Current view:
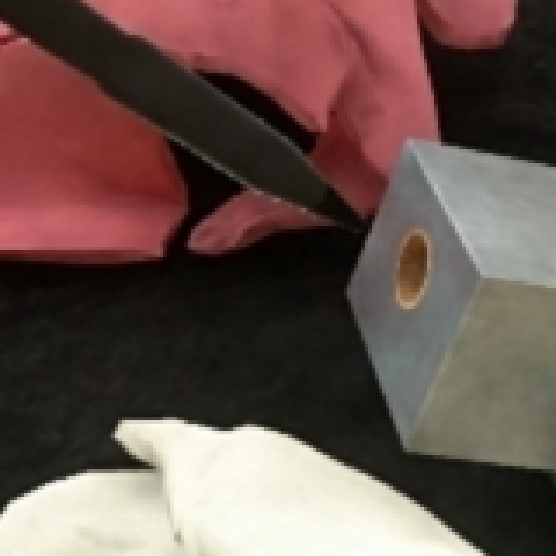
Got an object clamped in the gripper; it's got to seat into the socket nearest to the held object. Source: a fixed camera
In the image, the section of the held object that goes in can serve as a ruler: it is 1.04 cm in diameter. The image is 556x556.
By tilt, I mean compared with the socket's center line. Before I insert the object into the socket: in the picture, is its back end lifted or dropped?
Lifted
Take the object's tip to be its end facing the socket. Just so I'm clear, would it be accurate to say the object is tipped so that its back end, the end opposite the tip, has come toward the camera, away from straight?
Yes
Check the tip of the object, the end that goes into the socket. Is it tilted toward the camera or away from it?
Away from it
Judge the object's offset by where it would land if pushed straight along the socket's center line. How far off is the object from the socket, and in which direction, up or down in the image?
5.4 mm up
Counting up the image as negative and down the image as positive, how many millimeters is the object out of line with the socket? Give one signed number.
-5.4 mm
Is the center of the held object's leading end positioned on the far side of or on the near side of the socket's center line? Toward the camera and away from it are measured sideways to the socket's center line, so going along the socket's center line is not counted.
far side
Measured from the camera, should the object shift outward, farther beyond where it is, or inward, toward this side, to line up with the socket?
Inward
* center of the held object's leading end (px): (362, 227)
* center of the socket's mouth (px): (412, 268)
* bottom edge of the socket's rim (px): (406, 304)
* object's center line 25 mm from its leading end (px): (243, 146)
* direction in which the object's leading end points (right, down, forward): [0.80, 0.53, 0.28]
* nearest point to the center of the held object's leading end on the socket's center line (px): (366, 260)
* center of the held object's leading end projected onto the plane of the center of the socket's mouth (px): (407, 235)
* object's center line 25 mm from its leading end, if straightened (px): (220, 201)
